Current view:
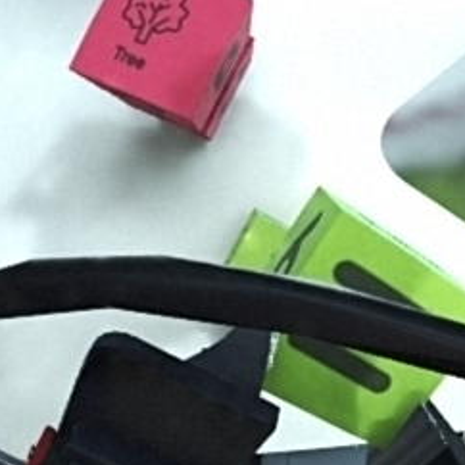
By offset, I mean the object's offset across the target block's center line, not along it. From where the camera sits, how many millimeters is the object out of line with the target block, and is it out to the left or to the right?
15.6 mm, to the right
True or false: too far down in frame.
False
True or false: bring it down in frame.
True
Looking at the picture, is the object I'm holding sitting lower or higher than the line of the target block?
higher
